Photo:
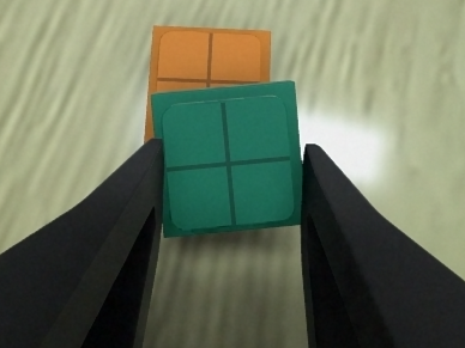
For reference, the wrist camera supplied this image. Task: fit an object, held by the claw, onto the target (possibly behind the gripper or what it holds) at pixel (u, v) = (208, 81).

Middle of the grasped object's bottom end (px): (230,153)
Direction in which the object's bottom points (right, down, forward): [-0.02, -0.02, 1.00]
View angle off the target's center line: 14°
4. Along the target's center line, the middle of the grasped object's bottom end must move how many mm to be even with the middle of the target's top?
Unclear from nearly end-on: probably 0 to 14 mm. A side view would help.
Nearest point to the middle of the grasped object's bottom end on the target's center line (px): (207,76)
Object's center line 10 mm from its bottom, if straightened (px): (230,148)
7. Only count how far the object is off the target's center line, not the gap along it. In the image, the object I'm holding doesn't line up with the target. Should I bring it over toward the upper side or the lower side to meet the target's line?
upper
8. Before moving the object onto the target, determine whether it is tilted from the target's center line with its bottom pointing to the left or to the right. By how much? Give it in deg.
Right, 1°
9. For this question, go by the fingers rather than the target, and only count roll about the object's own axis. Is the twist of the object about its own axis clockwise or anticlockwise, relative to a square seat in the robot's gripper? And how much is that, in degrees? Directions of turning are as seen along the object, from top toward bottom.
Anticlockwise, 7°
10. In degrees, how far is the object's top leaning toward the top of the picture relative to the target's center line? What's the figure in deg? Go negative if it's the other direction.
-15
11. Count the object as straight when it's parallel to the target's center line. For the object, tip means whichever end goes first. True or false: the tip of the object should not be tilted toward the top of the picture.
True
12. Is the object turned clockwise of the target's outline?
No.
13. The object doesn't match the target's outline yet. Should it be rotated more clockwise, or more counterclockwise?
It should be rotated more clockwise.
